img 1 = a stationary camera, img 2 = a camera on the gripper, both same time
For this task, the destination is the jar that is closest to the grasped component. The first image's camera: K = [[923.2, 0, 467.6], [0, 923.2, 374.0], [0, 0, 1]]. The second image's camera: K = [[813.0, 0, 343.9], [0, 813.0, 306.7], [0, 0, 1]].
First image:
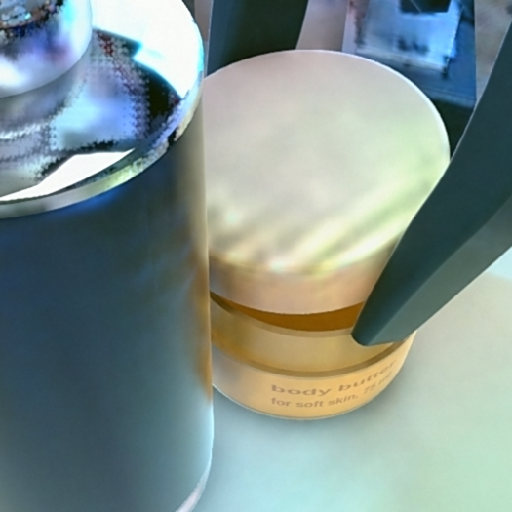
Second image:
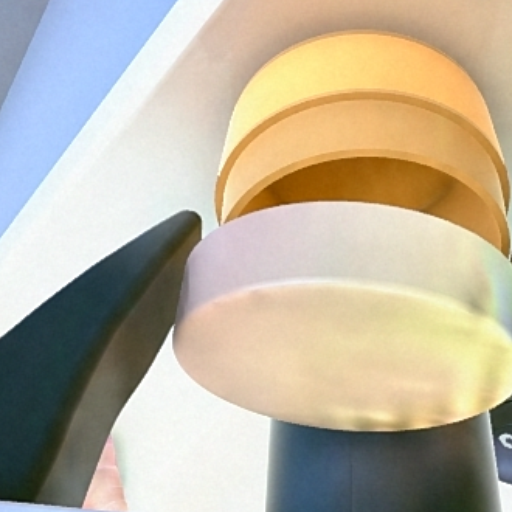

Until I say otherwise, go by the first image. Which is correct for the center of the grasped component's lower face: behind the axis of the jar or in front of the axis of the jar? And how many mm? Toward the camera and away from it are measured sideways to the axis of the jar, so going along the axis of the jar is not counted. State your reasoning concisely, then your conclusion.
The first image: leading end at (308, 198), jar at (309, 236)
The second image: leading end at (352, 298), jar at (364, 260)
Let g be the gap along the axis, d the offset away from the first image's camera, and s the offset to the right in the first image
s ≈ -1.2 mm
In the first image it looks 9.7 mm out along the axis: 0.66 g + 0.75 d = 9.7
In the second image it looks 8.1 mm out along the axis: 0.75 g - 0.44 d - 0.49 s = 8.1
Solving: g = 11.6 mm, d = 2.7 mm
Answer: 2.7 mm behind
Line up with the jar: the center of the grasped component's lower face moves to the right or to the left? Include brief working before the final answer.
Leading end at (308, 198), jar at (309, 236)
Gap along the axis ≈ 11.7 mm
Pushed straight on, it lands at (305, 228)
Its miss has a component of 4.7 px to the left
Scale that way ≈ 3.83 px/mm
Offset = 4.7 / 3.83 = 1.2 mm
Answer: Right
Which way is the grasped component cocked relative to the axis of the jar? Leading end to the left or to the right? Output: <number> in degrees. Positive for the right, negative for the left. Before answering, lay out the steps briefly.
Leading end at (308, 198)
10 mm back along its center line: (303, 170)
If it were straight, that would be at (310, 169)
The difference has a component of 7.8 px to the left
At about 4.13 px/mm, that's 7.8 / 4.13 = 1.9 mm
Its tail end leans asin(1.9 / 10) = 11° that way, so its leading end points to the right
Answer: 11
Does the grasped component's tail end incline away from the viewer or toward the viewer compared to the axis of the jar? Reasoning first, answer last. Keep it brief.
If it were straight, the grasped component would be seen about 44° from end-on
It's seen about 42° from end-on
Its tail end leans 44 - 42 = 2° toward the viewer, so its leading end points away from the viewer
Answer: Toward
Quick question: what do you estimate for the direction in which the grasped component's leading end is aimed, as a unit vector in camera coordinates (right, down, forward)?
[-0.02, 0.51, 0.86]
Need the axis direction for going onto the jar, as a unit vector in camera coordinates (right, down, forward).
[-0.21, 0.54, 0.81]
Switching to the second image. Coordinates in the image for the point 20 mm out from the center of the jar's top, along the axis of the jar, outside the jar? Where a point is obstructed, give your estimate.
(366, 331)
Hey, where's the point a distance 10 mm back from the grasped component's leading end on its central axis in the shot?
(349, 340)
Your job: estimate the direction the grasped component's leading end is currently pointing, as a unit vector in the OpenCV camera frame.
[0.07, -0.88, 0.47]
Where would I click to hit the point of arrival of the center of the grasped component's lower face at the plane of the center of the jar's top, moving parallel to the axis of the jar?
(351, 258)
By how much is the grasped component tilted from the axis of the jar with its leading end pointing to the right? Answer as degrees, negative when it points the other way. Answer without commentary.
5
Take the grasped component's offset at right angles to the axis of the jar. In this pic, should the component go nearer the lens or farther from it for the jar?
Farther
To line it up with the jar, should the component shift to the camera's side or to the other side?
the other side
